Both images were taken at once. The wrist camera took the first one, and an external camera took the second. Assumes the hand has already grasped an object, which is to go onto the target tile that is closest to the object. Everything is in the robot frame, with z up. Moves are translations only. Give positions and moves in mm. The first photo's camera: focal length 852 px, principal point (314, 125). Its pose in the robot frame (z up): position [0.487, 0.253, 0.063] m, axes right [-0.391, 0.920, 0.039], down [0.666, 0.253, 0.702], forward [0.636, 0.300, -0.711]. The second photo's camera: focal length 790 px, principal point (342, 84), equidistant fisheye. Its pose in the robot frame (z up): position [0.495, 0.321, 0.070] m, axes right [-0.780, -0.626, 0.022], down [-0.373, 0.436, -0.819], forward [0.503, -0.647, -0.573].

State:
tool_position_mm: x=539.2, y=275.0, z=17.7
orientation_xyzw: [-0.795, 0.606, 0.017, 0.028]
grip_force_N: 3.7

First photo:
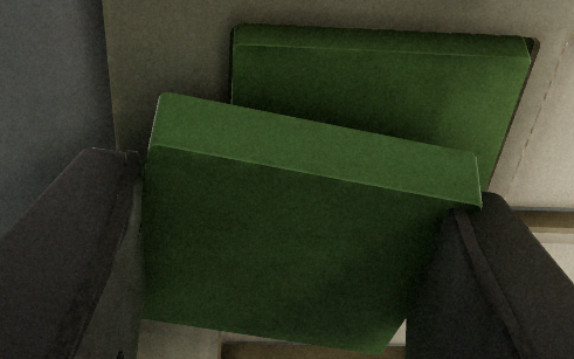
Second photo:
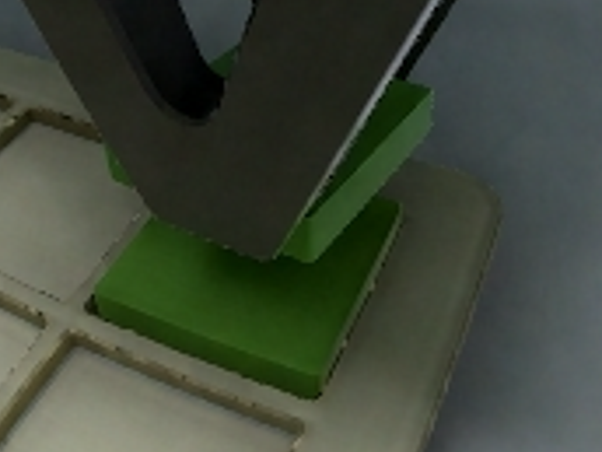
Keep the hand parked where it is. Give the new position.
x=539.2, y=275.0, z=17.7
